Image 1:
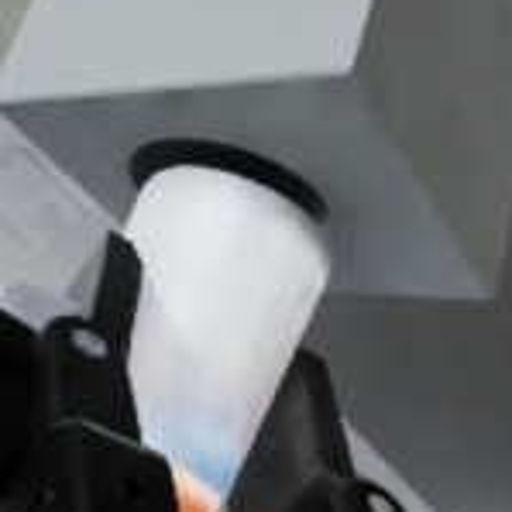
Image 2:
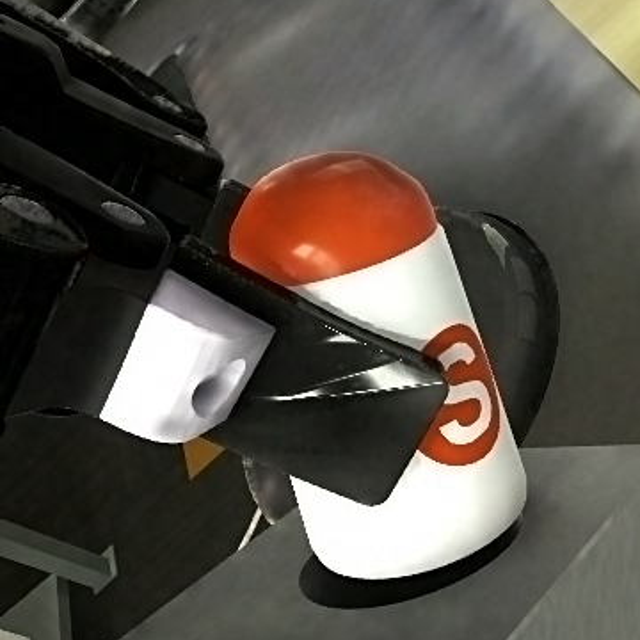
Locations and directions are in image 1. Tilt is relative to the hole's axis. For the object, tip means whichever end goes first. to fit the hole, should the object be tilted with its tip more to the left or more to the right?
left

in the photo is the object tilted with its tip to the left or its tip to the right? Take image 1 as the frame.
right

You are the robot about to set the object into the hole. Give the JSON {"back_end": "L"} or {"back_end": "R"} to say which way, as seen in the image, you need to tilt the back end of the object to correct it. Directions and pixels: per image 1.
{"back_end": "R"}

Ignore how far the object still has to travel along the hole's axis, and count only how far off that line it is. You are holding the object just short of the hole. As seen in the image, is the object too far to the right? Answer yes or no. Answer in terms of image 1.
Yes

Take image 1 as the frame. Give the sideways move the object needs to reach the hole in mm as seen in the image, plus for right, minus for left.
-3.2 mm

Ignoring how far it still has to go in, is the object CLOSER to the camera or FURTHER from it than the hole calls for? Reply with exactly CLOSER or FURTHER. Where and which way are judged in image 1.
FURTHER

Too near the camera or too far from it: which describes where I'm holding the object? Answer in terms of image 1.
Too far from it.

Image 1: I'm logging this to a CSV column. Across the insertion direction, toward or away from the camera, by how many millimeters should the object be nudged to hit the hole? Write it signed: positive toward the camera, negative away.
3.7
